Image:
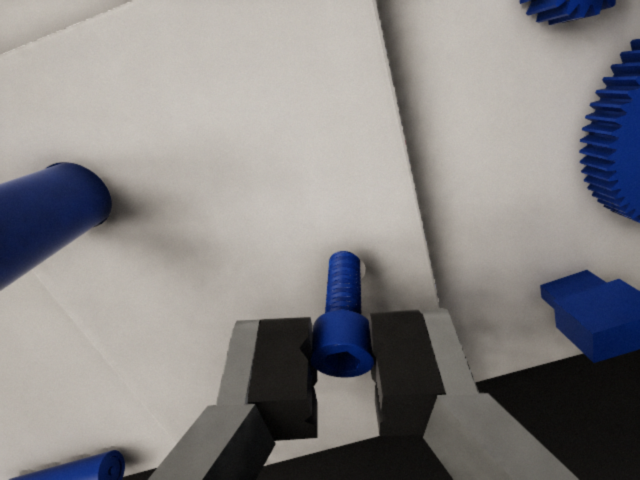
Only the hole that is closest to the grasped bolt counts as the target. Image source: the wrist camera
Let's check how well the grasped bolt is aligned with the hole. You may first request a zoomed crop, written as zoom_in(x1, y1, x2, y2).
zoom_in(180, 130, 420, 370)
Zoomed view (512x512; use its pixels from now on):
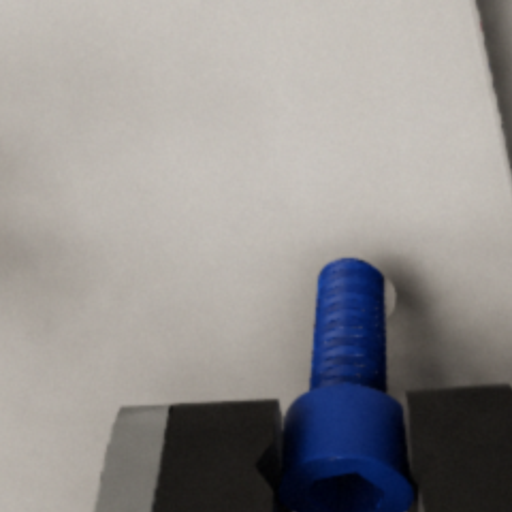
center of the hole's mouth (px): [361, 299]
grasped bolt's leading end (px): [351, 280]
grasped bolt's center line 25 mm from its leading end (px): [346, 463]
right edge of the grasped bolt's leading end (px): [384, 276]
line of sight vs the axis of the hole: 31°
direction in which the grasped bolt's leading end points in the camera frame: [0.07, -0.65, 0.76]
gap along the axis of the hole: 6.8 mm
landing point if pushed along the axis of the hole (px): [344, 255]
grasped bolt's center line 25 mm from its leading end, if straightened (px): [384, 415]

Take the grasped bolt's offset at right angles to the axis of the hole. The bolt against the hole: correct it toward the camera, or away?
away

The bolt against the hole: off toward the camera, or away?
toward the camera

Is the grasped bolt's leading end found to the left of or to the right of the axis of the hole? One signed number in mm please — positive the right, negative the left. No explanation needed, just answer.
-0.7

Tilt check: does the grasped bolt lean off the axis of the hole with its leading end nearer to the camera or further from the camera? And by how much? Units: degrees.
nearer, 13°

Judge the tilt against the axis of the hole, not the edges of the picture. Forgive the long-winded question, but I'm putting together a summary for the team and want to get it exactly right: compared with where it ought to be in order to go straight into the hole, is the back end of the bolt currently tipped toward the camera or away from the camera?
Away
